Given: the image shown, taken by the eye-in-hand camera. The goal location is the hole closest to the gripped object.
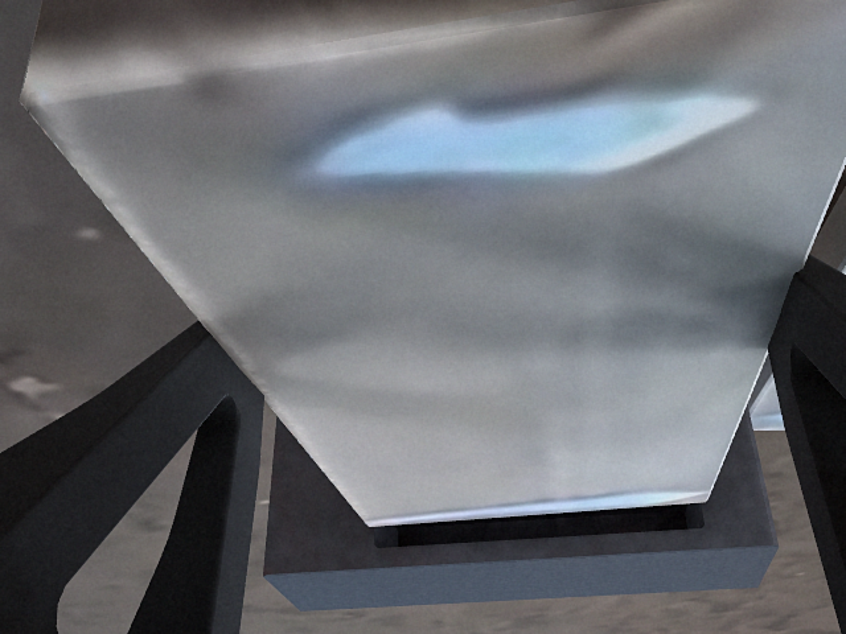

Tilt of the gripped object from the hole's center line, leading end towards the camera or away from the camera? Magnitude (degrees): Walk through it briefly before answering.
Leading end at (529, 485)
50 mm back along its center line: (511, 407)
If it were straight, that would be at (511, 386)
The difference has a component of 20.2 px towards the camera
At about 4.81 px/mm, that's 20.2 / 4.81 = 4.2 mm
Its rear end leans asin(4.2 / 50) = 5° that way, so its leading end points away from the camera
Final answer: Away, 5°
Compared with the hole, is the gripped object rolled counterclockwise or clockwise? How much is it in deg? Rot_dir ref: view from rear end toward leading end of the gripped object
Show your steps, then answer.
Across its leading end, its midline runs from (366, 497) to (700, 473)
Matched to the hole, that would run from (366, 497) to (700, 473)
So it's rolled about 0°
Final answer: 0°
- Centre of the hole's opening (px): (533, 507)
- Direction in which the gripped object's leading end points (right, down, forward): [0.17, 0.45, 0.88]
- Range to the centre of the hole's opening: 22.9 cm
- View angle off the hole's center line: 20°
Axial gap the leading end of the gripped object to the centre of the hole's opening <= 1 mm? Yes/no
No
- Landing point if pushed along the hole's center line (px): (532, 505)
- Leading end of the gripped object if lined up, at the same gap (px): (529, 487)
